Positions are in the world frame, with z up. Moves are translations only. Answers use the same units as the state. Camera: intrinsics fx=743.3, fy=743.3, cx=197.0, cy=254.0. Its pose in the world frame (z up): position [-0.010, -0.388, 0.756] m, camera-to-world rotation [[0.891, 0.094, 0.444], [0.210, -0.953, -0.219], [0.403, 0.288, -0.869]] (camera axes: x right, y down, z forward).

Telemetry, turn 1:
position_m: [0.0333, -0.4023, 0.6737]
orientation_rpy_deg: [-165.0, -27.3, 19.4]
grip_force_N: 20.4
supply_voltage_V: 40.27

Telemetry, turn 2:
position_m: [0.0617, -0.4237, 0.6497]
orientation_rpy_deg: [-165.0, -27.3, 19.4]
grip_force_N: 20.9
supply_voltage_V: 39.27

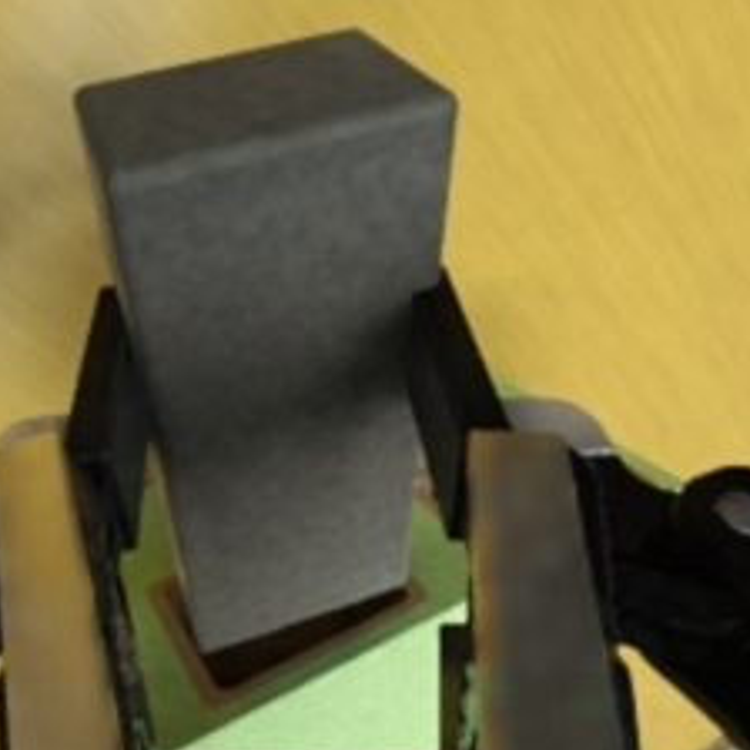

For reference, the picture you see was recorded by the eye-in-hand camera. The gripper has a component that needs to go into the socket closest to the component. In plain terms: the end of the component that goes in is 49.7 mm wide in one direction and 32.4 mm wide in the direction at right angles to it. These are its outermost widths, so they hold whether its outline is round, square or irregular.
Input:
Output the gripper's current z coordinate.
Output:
0.6497

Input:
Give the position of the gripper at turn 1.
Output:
[0.0333, -0.4023, 0.6737]

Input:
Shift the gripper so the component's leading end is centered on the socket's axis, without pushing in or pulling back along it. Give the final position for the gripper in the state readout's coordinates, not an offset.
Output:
[0.0602, -0.4243, 0.6519]
